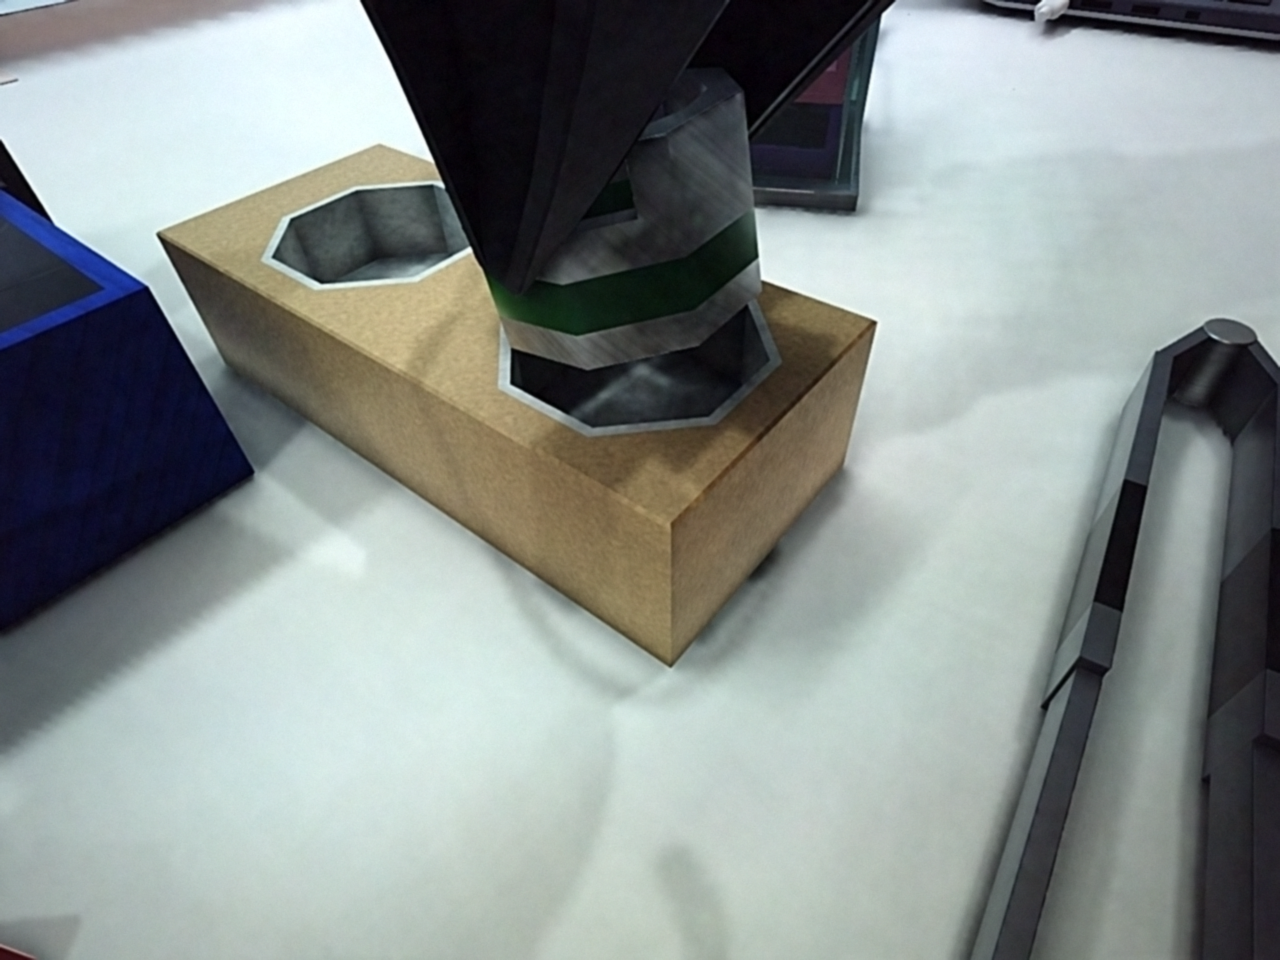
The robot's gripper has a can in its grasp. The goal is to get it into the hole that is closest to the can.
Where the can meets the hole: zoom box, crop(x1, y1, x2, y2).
crop(460, 0, 940, 480)
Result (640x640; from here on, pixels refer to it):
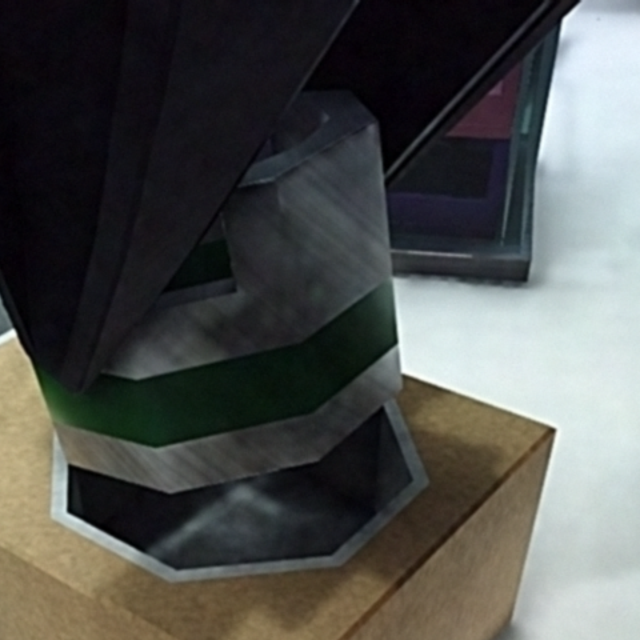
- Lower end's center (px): (227, 397)
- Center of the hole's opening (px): (234, 454)
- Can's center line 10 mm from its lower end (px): (211, 322)
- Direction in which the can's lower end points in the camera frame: [0.19, 0.75, 0.64]
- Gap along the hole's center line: 7.1 mm
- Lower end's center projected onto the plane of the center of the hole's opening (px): (229, 443)
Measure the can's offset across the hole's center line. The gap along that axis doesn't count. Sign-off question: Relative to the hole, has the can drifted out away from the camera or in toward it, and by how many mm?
Out away from the camera, 2.6 mm
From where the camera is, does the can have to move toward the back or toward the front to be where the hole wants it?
front
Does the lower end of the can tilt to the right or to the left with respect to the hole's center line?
Right
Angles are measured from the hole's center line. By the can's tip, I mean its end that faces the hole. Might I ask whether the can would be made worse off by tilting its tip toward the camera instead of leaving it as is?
Yes
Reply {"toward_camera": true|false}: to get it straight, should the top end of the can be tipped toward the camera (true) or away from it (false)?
{"toward_camera": true}
